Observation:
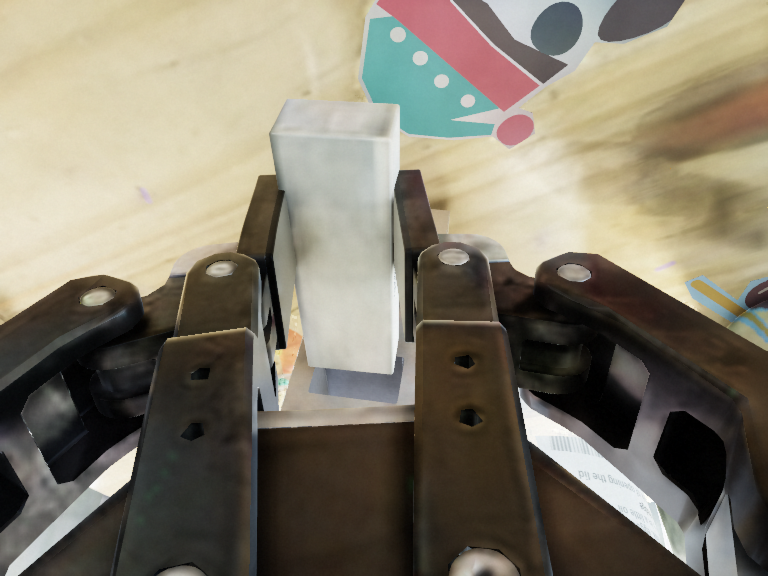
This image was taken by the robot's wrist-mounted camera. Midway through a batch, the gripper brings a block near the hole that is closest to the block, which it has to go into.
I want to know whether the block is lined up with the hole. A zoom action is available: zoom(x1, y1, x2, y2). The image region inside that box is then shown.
zoom(180, 110, 570, 500)
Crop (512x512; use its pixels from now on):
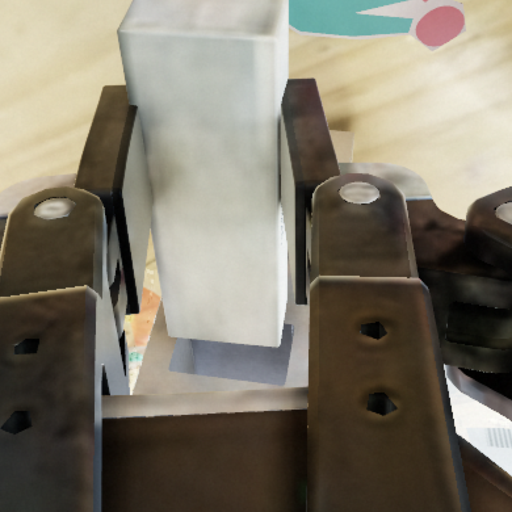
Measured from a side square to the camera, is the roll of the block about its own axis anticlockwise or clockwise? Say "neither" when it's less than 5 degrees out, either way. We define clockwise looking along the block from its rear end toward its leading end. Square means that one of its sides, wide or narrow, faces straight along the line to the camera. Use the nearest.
clockwise
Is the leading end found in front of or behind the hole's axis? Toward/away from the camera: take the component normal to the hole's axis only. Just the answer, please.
behind
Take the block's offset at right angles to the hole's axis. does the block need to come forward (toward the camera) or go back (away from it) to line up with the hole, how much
forward, 6.1 mm
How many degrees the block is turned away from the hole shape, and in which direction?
2° counterclockwise
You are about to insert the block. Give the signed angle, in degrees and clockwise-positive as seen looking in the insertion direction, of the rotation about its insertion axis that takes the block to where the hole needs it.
+2°
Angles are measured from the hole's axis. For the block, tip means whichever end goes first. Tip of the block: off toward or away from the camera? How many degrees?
Toward, 4°
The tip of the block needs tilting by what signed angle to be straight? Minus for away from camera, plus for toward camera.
-4°
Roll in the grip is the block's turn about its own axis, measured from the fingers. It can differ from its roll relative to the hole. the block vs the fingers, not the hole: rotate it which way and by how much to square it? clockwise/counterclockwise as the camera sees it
counterclockwise, 11°
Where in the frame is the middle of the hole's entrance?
(232,347)
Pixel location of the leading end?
(229,316)
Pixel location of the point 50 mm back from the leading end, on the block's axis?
(215,138)
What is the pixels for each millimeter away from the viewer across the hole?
3.8
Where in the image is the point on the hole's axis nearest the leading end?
(232,339)
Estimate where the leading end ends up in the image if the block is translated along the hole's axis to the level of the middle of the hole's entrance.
(229,324)
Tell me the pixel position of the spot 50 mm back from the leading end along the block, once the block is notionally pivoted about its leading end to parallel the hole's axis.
(211,153)
